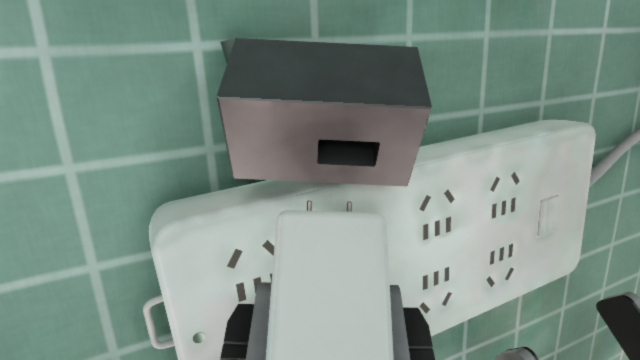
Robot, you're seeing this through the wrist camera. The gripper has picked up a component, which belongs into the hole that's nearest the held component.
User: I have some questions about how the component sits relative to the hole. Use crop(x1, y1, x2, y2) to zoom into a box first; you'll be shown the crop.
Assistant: crop(130, 10, 480, 360)
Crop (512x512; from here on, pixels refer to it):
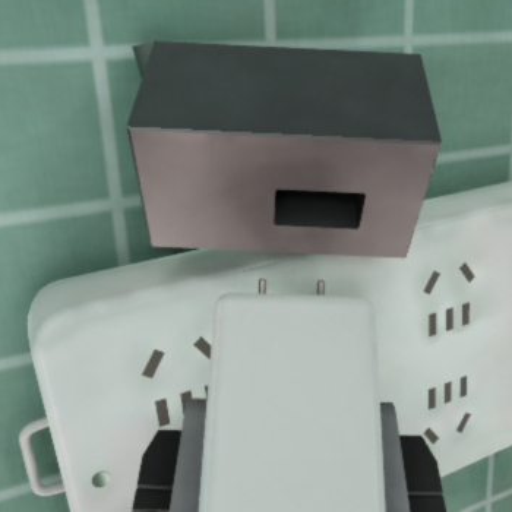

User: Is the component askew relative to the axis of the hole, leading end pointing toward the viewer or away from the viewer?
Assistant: Toward

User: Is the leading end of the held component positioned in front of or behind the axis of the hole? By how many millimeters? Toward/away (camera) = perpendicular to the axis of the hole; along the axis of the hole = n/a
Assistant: Behind, 15.7 mm

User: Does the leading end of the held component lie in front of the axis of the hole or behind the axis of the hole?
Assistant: Behind

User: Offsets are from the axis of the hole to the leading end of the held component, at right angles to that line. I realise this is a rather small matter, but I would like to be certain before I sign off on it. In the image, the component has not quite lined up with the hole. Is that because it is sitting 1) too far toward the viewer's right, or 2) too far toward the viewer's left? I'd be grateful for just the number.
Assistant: 2

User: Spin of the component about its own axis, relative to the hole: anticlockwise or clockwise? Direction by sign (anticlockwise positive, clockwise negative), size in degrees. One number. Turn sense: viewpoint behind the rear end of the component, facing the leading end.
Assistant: 1

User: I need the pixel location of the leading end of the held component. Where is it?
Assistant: (291, 284)

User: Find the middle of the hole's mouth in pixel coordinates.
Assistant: (318, 209)

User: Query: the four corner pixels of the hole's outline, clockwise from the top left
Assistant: (275, 189), (366, 193), (358, 229), (273, 225)

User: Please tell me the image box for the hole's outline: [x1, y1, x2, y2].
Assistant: [273, 189, 366, 229]

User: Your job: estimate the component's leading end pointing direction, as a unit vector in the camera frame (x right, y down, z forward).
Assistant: [0.02, -0.90, 0.44]

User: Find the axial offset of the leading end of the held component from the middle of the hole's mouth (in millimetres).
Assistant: 7.5 mm

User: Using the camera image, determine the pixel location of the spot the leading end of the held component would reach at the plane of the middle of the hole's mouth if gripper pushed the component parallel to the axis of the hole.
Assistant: (291, 258)

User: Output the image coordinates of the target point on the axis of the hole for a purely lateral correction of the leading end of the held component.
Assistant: (319, 236)
